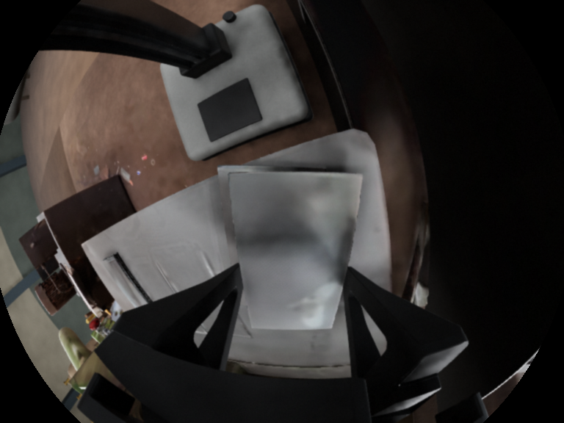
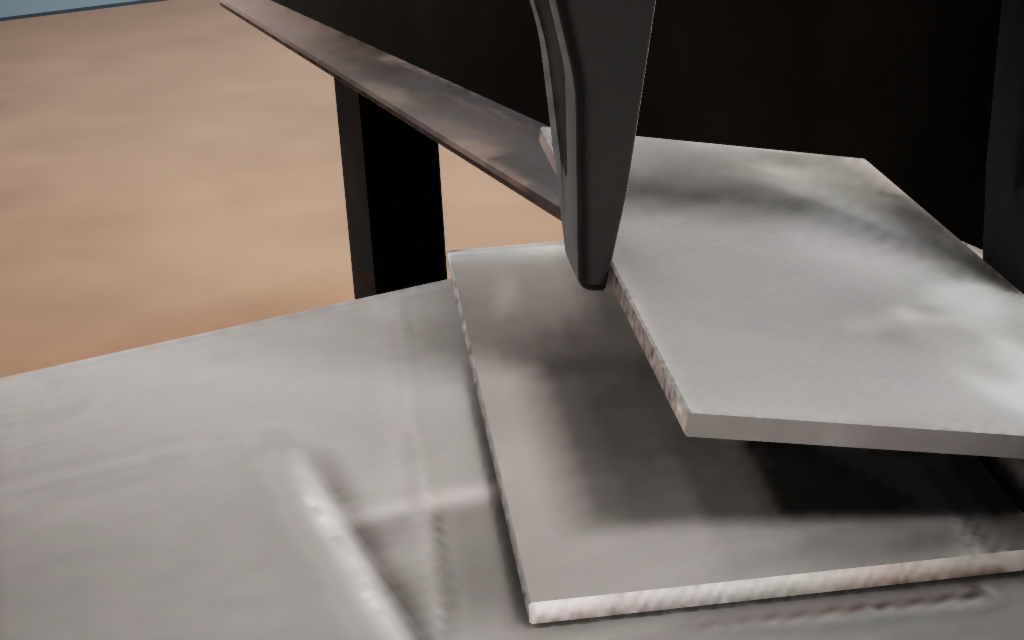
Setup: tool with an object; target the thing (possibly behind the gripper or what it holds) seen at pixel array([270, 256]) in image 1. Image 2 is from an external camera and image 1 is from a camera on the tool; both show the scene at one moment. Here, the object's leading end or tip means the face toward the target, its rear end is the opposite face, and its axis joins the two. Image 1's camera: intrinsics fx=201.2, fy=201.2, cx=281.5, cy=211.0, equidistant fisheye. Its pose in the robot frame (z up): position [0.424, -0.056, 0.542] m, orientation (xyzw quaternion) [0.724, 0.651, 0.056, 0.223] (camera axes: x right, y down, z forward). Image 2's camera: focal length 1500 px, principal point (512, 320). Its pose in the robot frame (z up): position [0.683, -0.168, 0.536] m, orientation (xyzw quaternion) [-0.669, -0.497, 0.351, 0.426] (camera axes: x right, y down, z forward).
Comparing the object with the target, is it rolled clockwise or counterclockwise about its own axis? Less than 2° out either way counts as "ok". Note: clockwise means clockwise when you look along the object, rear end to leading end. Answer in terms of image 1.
ok
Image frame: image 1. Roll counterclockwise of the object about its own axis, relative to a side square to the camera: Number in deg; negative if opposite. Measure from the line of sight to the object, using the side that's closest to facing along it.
-2
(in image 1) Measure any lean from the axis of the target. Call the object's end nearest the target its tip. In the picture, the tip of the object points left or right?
left
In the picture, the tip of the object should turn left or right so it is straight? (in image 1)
right
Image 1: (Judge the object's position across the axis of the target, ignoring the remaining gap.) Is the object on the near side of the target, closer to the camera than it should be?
Yes
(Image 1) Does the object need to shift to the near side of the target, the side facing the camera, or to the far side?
far
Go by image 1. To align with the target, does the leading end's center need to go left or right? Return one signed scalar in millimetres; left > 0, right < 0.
16.3
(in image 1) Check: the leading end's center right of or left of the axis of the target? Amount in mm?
Right, 16.3 mm
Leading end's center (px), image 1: (293, 271)
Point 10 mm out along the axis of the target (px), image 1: (266, 265)
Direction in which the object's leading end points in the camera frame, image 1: [0.03, -0.41, 0.91]
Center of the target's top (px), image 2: (682, 365)
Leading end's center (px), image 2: (796, 270)
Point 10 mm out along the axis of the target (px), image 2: (682, 302)
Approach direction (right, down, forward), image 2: [0.05, 0.92, 0.39]
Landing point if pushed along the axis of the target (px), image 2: (794, 352)
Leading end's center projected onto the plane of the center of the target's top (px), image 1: (297, 258)
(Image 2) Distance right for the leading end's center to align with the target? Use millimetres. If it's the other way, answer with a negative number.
-16.3
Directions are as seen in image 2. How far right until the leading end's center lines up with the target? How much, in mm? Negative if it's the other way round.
-16.3
